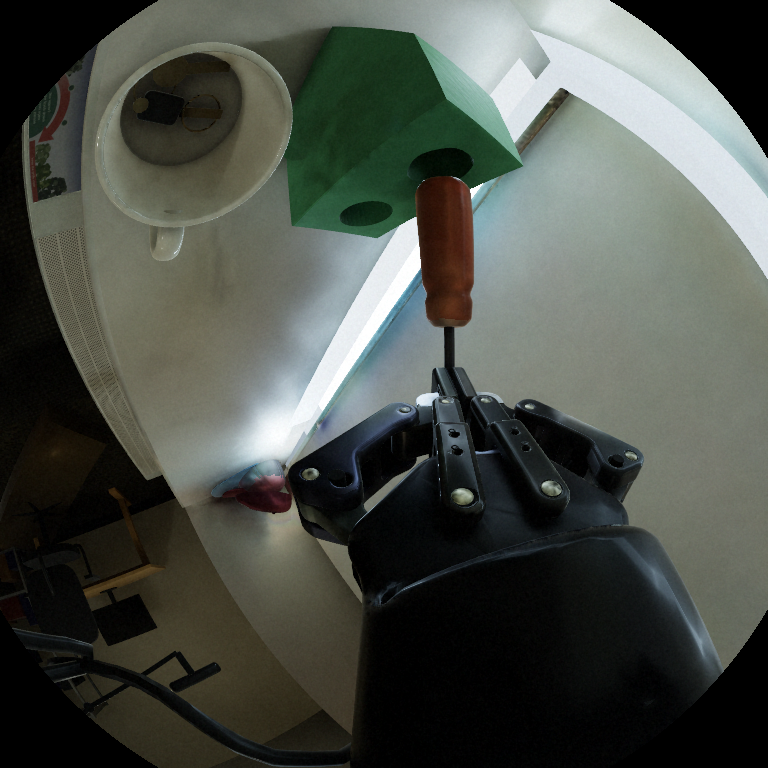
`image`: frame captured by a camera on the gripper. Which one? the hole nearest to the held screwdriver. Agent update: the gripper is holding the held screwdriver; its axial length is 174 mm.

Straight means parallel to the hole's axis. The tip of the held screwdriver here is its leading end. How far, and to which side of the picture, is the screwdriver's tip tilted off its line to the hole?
9.0° to the right
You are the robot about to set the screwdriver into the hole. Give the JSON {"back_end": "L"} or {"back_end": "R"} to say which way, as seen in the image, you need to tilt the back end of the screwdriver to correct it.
{"back_end": "R"}
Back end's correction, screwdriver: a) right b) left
a
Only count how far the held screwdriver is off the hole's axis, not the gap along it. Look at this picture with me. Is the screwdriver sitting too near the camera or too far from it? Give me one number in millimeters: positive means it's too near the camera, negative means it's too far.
-16.0 mm
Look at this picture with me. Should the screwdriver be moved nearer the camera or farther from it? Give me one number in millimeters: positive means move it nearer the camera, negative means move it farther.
+16.0 mm
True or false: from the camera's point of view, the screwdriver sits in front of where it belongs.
False
